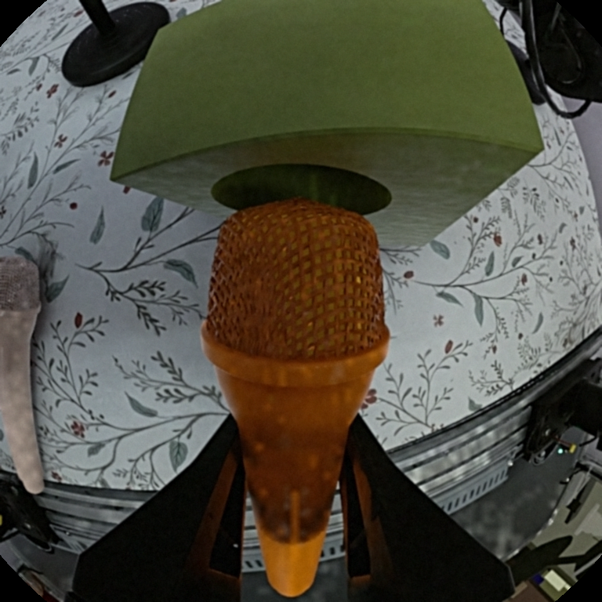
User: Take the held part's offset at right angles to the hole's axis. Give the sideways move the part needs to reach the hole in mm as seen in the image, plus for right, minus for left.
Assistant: +1 mm

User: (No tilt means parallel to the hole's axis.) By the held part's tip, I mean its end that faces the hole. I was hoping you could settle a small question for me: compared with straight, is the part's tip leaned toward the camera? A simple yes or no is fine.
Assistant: Yes

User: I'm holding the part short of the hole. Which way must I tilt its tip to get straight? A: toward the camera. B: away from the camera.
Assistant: B

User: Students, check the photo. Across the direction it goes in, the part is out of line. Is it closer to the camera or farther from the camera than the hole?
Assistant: Closer
